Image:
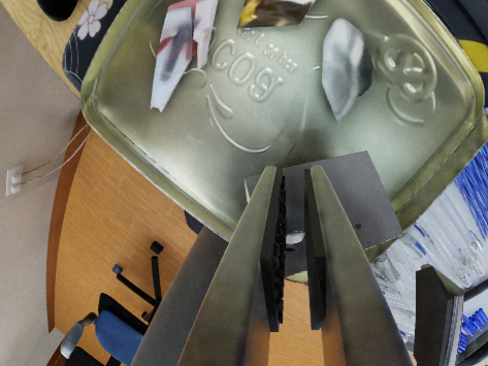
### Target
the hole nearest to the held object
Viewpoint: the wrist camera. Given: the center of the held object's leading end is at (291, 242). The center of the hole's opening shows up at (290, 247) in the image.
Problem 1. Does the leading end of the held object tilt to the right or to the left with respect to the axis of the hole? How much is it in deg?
right, 1 degree
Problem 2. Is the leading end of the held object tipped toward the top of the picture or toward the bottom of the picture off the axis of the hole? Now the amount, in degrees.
0 degrees
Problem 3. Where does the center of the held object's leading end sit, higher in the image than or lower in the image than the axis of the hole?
higher
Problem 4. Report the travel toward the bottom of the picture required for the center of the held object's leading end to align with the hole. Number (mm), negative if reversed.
1.8
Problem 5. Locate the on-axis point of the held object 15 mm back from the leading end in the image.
(296, 234)
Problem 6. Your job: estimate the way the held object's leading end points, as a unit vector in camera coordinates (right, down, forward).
[-0.12, 0.37, 0.92]
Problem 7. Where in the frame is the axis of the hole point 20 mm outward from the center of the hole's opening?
(297, 238)
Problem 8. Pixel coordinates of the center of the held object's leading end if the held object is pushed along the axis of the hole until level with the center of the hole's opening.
(290, 243)
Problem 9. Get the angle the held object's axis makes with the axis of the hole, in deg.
1 degree
